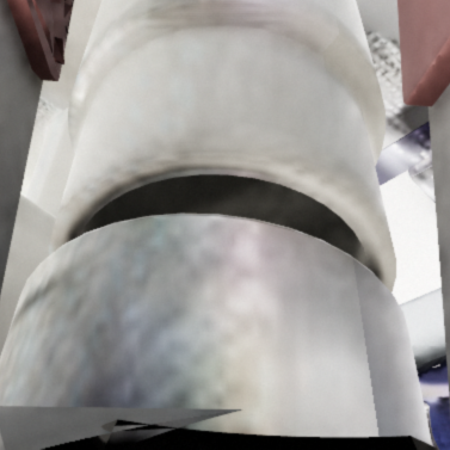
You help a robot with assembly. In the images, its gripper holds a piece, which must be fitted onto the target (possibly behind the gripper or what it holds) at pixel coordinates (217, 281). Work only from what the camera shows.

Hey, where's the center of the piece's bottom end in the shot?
(207, 341)
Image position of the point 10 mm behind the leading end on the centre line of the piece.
(203, 398)
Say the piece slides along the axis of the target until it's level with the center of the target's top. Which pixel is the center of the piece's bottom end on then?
(207, 327)
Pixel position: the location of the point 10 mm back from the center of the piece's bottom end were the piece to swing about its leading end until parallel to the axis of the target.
(204, 398)
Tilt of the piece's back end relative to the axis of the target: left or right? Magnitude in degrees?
1 degree left
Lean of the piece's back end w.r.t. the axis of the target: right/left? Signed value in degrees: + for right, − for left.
-1
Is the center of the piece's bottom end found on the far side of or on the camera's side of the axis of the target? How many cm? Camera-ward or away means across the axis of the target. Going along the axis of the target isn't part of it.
1.29 cm to the far side
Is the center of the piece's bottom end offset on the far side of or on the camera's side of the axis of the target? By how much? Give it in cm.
1.29 cm to the far side
